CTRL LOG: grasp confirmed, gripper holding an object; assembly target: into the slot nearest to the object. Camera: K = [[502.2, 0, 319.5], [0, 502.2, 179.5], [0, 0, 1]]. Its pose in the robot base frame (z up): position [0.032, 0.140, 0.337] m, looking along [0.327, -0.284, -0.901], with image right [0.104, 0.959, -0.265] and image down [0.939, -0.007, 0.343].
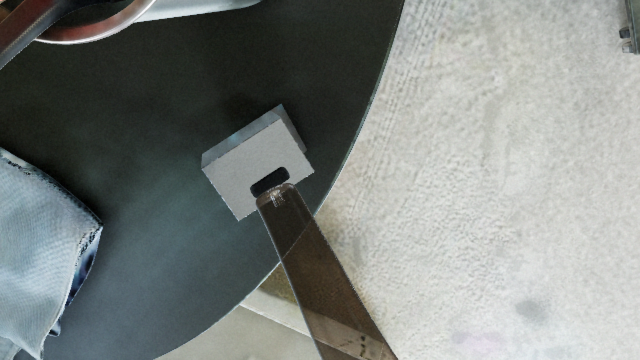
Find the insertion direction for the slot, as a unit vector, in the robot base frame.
[0.09, -0.47, -0.88]
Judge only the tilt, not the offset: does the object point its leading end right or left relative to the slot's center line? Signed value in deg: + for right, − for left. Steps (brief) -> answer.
Leading end at (273, 192)
50 mm back along its center line: (291, 227)
If it were straight, that would be at (287, 218)
The difference has a component of 4.3 px right
At about 2.26 px/mm, that's 4.3 / 2.26 = 1.9 mm
Its rear end leans asin(1.9 / 50) = 2° that way, so its leading end points left
Answer: -2
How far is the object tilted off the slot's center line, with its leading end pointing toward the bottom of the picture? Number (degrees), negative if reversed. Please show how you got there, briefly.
Leading end at (273, 192)
50 mm back along its center line: (291, 227)
If it were straight, that would be at (287, 218)
The difference has a component of 8.6 px toward the bottom of the picture
At about 2.18 px/mm, that's 8.6 / 2.18 = 3.9 mm
Its rear end leans asin(3.9 / 50) = 4° that way, so its leading end points toward the top of the picture
Answer: -4
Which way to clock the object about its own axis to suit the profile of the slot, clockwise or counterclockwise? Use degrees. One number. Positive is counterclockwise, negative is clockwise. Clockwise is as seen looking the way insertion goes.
7
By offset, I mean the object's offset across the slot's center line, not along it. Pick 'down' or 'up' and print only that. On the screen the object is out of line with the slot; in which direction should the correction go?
down
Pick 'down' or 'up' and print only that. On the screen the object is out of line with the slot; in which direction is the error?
up
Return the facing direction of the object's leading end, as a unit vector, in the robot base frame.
[0.01, -0.50, -0.87]
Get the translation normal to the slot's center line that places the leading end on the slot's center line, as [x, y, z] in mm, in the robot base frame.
[2.0, 1.5, -0.6]
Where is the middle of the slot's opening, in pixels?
(269, 182)
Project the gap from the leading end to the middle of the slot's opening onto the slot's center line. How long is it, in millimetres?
Hard to tell from nearly end-on: probably 13 to 44 mm. A side view would settle it.
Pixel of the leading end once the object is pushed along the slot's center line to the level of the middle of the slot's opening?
(266, 179)
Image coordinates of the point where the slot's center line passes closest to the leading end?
(276, 195)
